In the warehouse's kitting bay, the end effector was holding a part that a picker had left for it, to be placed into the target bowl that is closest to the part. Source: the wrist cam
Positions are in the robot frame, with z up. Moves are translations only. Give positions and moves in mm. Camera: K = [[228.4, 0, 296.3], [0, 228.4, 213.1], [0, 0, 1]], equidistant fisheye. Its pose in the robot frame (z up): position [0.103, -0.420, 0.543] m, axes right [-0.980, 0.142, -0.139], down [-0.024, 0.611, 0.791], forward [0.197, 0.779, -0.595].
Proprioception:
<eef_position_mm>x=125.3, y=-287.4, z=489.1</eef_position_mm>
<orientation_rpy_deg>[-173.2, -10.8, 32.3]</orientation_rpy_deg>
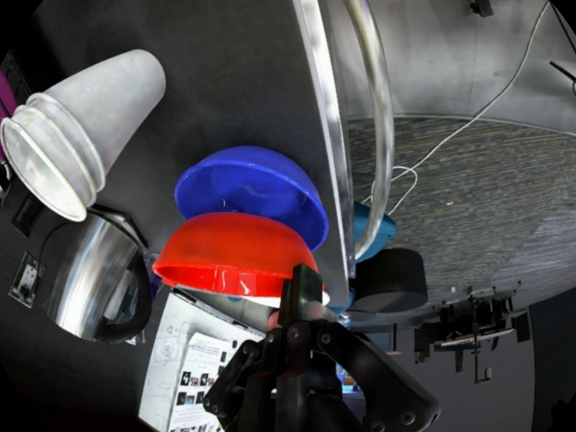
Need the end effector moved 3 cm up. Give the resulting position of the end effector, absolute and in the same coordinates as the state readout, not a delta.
x=125.3, y=-287.4, z=519.1
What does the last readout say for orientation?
[-173.2, -10.8, 32.3]
